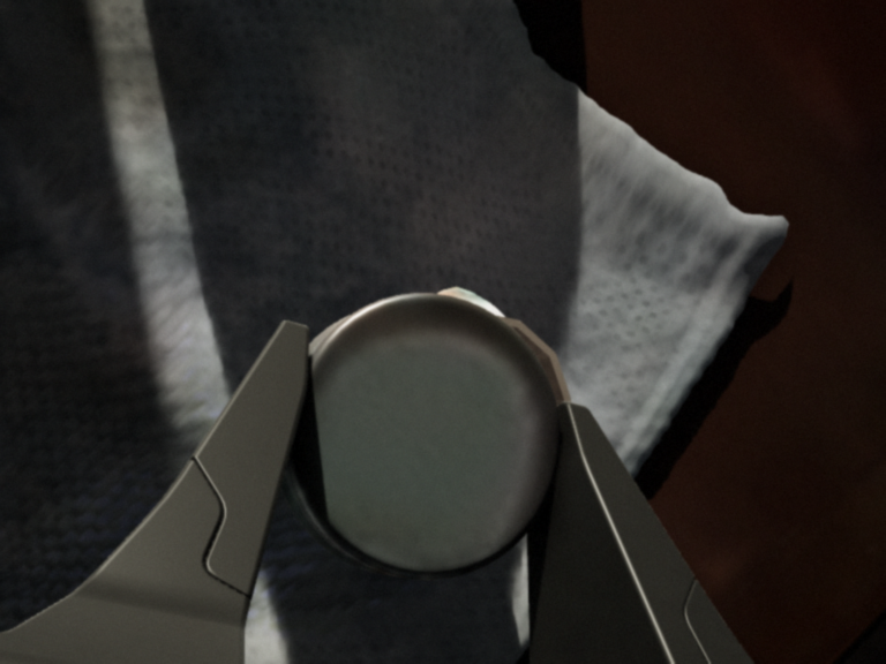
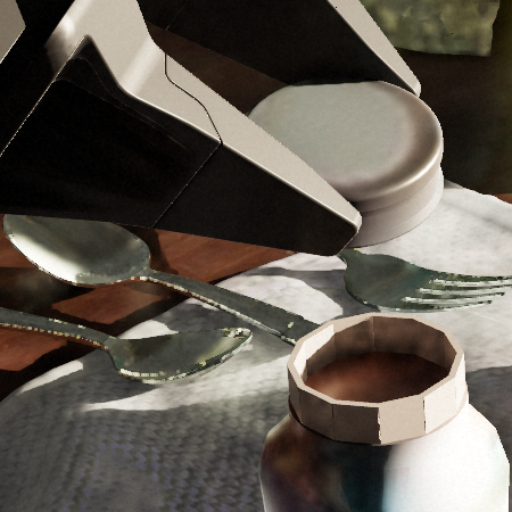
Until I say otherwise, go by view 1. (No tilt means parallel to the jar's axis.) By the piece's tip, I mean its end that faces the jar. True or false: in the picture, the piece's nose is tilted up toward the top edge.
False

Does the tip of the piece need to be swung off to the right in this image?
Yes.

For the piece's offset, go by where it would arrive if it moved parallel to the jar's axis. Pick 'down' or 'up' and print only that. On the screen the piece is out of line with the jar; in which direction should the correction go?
up

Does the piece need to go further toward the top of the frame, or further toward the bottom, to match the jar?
Further toward the top

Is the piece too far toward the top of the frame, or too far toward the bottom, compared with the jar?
Too far toward the bottom

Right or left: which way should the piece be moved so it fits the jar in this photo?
right
